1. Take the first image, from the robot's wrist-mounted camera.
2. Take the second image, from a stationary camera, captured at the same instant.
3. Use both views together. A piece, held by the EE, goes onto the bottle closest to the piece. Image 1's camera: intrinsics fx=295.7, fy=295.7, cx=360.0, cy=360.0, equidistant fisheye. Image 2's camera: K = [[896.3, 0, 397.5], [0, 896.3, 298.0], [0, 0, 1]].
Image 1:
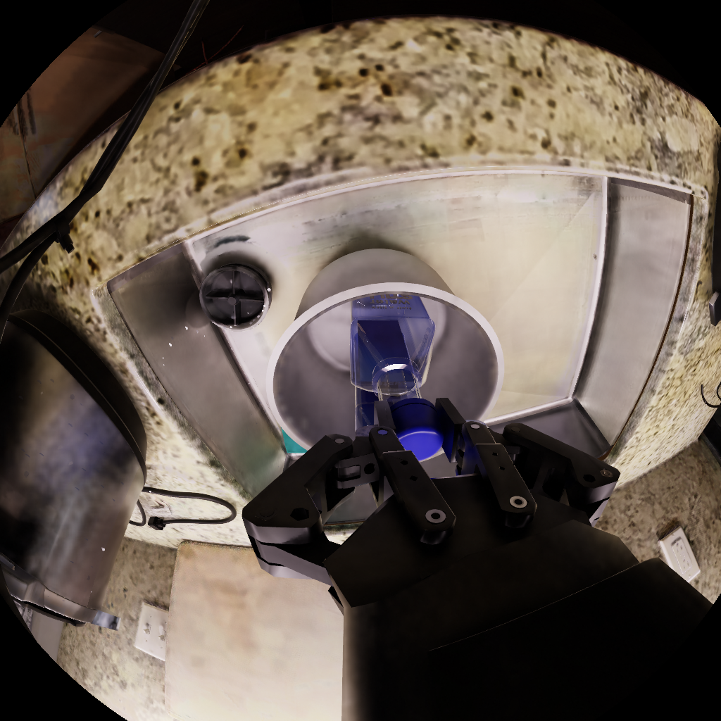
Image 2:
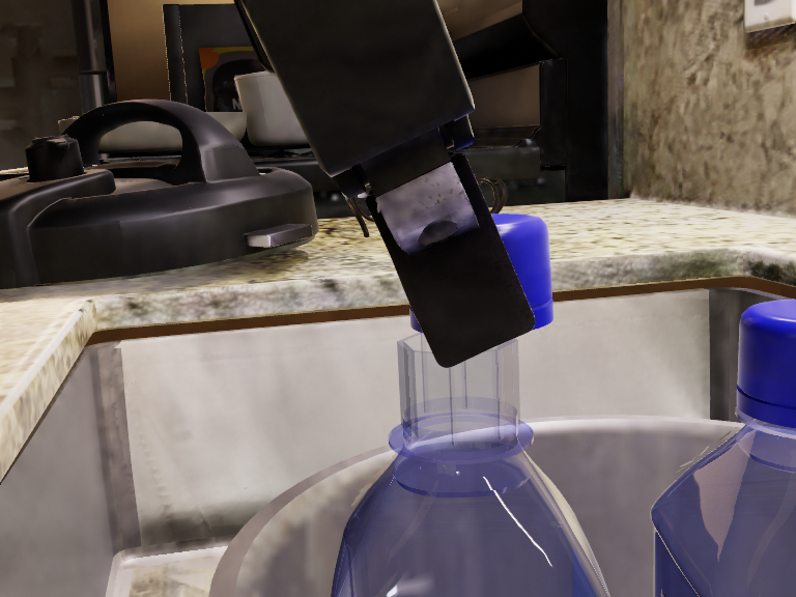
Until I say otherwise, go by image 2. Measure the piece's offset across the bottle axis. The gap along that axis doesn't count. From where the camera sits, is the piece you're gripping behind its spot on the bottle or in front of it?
Behind
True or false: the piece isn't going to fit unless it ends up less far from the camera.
True
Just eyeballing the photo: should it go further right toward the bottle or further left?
It should go further left.
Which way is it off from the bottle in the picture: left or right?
Right
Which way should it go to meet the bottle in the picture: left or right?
Left
